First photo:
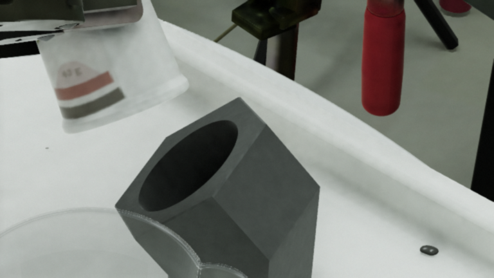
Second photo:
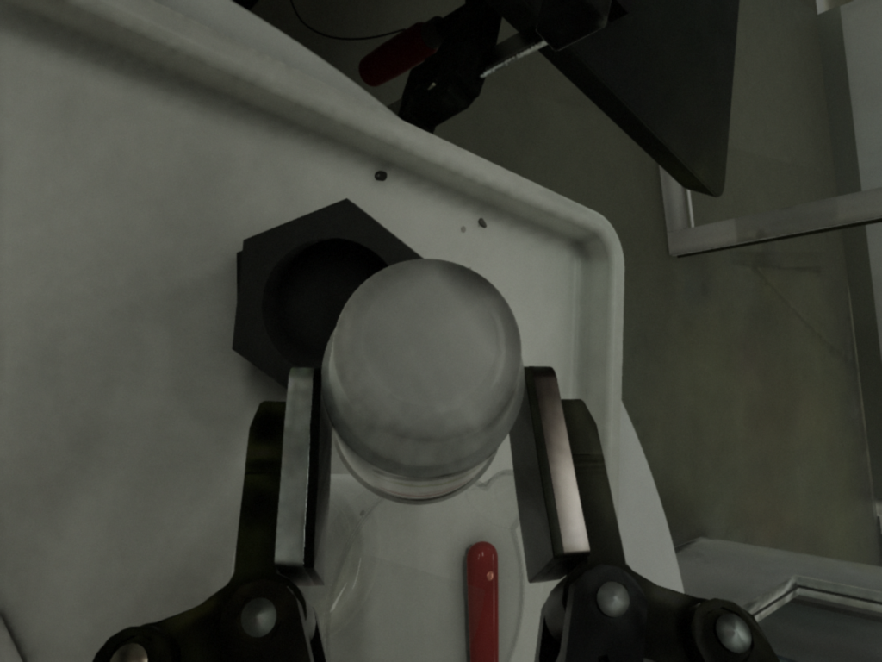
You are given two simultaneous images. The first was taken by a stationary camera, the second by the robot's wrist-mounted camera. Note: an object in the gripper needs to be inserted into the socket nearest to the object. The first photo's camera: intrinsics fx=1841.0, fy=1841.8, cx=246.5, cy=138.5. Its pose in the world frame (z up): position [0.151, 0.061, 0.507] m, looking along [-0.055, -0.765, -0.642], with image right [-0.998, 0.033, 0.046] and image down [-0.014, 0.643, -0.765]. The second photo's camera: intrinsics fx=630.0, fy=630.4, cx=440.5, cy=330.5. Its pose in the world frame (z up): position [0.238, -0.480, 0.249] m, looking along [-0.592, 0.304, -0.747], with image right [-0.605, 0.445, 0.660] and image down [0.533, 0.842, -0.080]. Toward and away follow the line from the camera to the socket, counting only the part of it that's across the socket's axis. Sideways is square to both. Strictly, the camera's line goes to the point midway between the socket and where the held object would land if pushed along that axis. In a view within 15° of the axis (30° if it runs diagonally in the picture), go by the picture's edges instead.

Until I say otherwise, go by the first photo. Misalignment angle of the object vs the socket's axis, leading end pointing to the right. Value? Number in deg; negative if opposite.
-21

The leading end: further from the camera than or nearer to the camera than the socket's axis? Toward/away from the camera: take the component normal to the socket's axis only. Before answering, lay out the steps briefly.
Leading end at (127, 111), socket at (187, 165)
Gap along the axis ≈ 43.9 mm
Pushed straight in, it lands at (208, 201)
Its miss has a component of 40.5 px nearer to the camera
Scale that way ≈ 1.13 px/mm
Offset = 40.5 / 1.13 = 35.8 mm
=> nearer

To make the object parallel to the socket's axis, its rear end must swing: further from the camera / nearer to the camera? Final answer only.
nearer
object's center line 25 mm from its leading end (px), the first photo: (100, 40)
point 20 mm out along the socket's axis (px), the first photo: (153, 126)
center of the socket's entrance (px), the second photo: (332, 308)
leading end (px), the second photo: (417, 416)
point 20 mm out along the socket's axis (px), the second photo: (324, 315)
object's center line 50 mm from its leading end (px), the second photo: (424, 370)
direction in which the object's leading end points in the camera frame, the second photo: [-0.06, 0.30, 0.95]
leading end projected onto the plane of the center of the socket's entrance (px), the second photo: (416, 380)

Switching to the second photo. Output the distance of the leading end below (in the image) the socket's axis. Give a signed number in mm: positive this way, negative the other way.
+24.0

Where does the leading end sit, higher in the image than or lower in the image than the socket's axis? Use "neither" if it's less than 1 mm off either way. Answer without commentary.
lower
